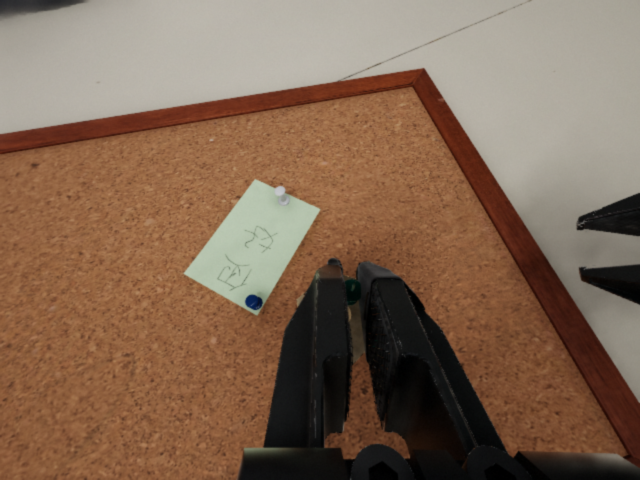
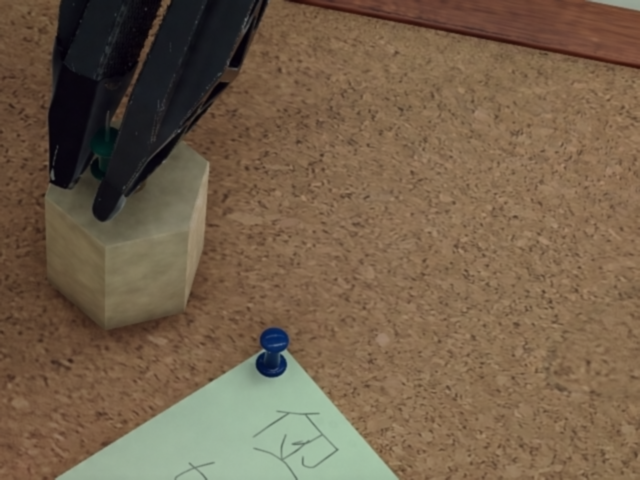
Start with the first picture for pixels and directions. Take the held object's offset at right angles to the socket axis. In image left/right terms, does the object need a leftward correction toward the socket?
Yes

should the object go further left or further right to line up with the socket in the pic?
further left

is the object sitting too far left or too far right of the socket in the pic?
too far right

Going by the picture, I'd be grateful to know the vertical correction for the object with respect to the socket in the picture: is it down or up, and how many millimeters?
Down, 5.7 mm

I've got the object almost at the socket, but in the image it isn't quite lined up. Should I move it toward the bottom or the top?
bottom

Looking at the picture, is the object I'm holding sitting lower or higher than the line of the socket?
higher

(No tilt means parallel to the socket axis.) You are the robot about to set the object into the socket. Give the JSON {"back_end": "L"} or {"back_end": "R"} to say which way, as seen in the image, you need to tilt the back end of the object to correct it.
{"back_end": "R"}

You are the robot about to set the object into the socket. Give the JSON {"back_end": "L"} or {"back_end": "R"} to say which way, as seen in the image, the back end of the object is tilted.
{"back_end": "L"}
